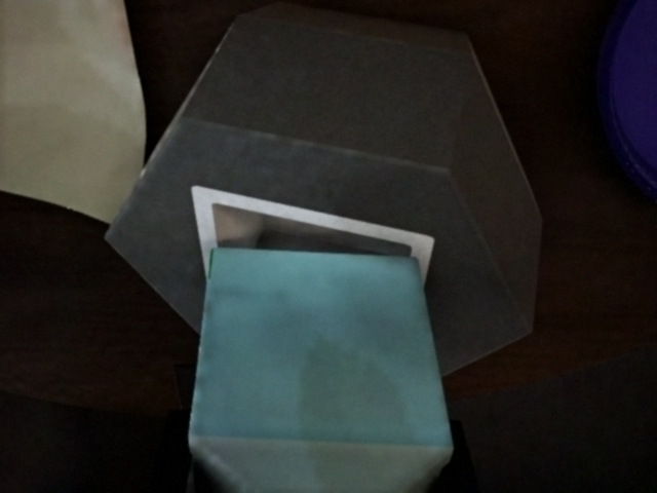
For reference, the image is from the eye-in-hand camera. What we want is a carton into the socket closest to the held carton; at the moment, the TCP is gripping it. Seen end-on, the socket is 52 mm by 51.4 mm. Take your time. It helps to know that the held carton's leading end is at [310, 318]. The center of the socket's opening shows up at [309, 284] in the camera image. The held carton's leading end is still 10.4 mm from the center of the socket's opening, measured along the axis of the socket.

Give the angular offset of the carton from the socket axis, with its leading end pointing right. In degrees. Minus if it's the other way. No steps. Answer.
-14

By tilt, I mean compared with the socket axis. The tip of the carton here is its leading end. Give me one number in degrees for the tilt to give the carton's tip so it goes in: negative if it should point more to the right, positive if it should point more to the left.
-14°

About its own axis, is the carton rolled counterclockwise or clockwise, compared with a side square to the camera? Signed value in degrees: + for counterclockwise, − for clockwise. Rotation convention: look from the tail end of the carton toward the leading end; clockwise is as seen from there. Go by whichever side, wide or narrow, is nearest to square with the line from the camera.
-3

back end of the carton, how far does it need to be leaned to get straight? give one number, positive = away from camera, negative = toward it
+11°

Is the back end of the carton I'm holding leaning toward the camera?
Yes.

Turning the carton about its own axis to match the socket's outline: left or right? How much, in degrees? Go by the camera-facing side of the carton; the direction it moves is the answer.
Left, 1°

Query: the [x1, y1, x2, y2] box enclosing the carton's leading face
[210, 245, 418, 379]

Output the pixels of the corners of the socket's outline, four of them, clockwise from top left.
[210, 202], [412, 244], [392, 354], [227, 316]

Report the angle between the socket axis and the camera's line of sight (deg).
56°

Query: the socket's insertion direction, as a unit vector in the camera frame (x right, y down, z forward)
[0.24, -0.75, 0.61]

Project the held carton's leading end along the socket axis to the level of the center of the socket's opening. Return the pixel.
[319, 287]

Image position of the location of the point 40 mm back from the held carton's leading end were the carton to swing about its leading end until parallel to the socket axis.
[265, 459]
